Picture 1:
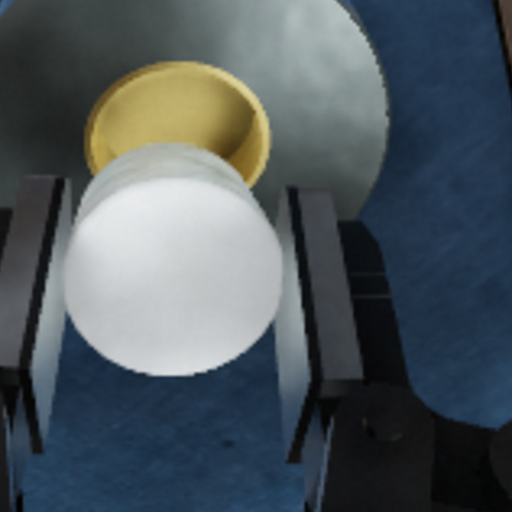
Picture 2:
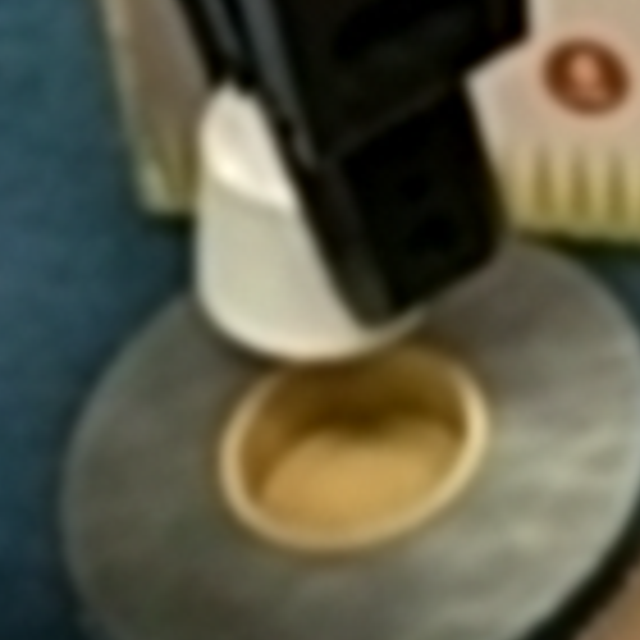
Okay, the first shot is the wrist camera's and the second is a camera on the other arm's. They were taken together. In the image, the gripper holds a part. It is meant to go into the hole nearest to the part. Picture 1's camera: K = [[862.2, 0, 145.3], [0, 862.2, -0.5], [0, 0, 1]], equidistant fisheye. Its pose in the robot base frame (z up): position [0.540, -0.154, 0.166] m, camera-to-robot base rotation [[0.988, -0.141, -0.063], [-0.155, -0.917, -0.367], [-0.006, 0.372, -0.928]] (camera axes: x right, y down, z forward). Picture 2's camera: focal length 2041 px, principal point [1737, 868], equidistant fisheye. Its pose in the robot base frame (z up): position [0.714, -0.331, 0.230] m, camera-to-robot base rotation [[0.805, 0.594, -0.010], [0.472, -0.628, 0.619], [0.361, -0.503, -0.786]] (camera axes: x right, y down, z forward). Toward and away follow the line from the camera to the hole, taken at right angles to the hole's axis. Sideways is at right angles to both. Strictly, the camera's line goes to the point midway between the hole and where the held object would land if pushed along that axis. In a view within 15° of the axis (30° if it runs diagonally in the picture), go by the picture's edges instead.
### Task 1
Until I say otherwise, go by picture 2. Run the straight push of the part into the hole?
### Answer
Not yet. Swing the part's rear end 15° to the left and 3° toward the viewer, pivoting on its leading end. Move the part 1 mm to the right and 2 mm toward the viewer. Then slide it straight in.
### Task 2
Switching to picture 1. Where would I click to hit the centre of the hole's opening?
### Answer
[177, 145]
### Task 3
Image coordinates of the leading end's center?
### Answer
[167, 225]
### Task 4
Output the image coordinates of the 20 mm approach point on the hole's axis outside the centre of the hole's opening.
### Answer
[180, 202]
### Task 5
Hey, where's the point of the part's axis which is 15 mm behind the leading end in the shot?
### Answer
[171, 261]
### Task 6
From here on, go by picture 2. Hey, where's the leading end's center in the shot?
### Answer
[314, 281]
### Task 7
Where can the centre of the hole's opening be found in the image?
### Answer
[351, 438]
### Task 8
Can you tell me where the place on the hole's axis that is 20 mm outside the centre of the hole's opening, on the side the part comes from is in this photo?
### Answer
[329, 332]
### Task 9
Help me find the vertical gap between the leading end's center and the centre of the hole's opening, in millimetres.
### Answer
27
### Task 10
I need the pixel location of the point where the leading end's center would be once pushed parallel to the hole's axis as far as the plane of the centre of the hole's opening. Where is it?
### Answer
[344, 427]
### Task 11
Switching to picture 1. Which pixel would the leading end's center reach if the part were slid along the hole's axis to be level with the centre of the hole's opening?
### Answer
[165, 144]
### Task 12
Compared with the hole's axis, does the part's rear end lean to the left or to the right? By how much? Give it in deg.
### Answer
2° right
